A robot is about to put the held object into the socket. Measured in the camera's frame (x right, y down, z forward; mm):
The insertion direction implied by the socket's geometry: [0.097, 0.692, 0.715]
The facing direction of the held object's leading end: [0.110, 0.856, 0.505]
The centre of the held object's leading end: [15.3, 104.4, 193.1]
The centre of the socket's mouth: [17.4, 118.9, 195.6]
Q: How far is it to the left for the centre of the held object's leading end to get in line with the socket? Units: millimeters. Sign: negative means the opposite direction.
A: -1
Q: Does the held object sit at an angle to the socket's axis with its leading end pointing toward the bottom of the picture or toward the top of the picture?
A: down
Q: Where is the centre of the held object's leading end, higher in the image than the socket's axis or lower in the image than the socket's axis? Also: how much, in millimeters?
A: higher, 9 mm
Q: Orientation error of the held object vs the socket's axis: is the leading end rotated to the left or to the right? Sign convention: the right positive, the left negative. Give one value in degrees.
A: 1
